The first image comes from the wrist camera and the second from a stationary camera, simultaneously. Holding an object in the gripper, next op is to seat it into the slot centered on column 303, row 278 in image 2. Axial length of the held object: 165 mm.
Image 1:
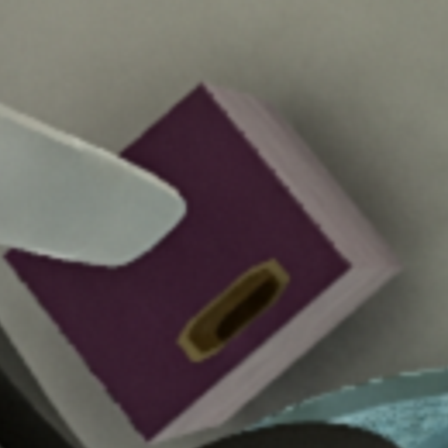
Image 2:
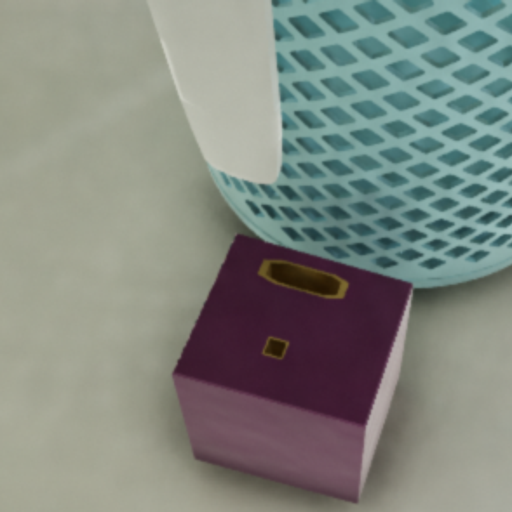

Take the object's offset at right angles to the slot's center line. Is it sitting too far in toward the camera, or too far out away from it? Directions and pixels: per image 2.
Too far in toward the camera

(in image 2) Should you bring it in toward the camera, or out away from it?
Out away from it

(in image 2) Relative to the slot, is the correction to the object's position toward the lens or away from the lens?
Away from the lens

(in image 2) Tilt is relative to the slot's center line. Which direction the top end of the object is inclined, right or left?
It is inclined to the left.

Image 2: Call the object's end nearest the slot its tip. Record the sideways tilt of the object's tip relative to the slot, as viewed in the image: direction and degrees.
Right, 3°

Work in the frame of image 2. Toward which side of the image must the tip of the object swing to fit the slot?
Left

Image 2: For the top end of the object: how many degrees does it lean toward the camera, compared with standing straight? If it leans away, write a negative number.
+10°

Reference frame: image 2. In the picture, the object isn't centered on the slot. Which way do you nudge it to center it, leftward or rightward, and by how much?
Rightward, 7 mm

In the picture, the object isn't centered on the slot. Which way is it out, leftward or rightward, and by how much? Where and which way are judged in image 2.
Leftward, 7 mm
